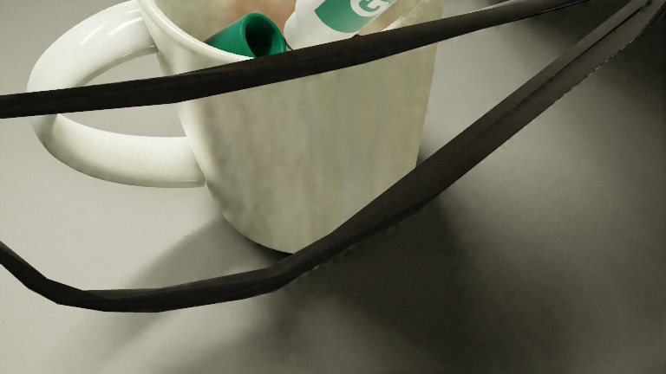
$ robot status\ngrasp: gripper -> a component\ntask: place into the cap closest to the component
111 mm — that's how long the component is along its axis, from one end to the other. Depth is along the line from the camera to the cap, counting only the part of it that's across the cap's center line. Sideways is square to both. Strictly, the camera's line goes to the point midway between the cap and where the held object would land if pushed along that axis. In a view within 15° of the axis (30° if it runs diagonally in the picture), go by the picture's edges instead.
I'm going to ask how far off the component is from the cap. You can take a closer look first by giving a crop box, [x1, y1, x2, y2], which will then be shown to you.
[170, 0, 380, 210]
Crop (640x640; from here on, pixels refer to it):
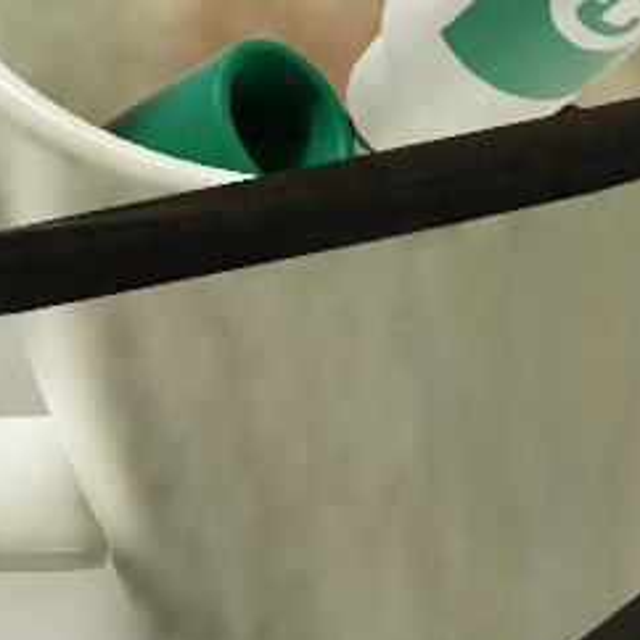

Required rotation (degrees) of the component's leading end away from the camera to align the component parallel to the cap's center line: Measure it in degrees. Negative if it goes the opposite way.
-17.3

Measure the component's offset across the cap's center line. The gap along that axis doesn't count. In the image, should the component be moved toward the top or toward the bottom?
Top

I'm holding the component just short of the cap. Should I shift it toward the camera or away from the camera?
I should shift it toward the camera.

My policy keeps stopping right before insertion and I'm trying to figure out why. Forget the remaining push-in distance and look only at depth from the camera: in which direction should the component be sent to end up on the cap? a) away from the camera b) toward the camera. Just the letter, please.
b

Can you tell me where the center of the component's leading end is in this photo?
(370, 135)

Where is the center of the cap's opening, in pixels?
(288, 123)

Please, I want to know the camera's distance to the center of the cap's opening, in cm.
62.7 cm

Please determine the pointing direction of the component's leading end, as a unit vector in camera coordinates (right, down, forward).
[-0.42, 0.31, 0.85]

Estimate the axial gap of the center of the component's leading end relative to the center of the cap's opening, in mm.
3

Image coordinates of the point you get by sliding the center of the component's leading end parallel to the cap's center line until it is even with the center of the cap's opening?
(344, 152)

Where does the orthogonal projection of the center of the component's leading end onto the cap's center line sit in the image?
(313, 107)

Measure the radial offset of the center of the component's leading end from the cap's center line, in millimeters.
6
